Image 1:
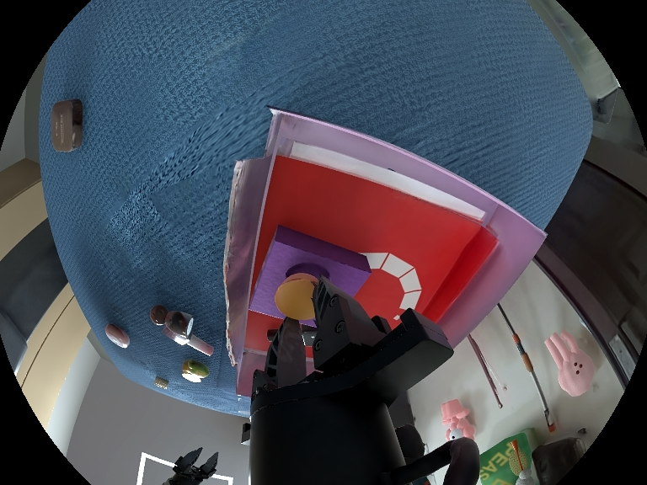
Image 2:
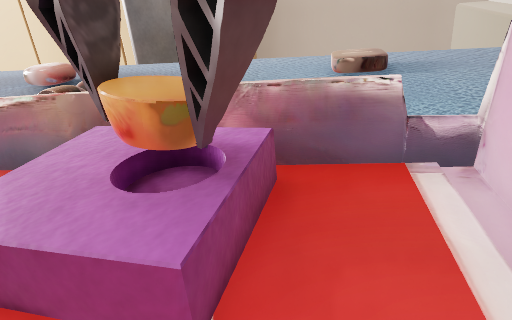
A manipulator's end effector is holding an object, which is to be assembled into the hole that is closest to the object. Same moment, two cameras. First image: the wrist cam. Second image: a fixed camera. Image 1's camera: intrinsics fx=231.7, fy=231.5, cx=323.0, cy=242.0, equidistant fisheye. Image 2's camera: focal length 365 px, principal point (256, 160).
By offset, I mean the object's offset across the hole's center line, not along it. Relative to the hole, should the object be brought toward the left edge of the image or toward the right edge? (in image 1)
It should be brought toward the right edge.

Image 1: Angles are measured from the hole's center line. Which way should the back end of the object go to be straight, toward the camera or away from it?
Away from the camera, by 9°.
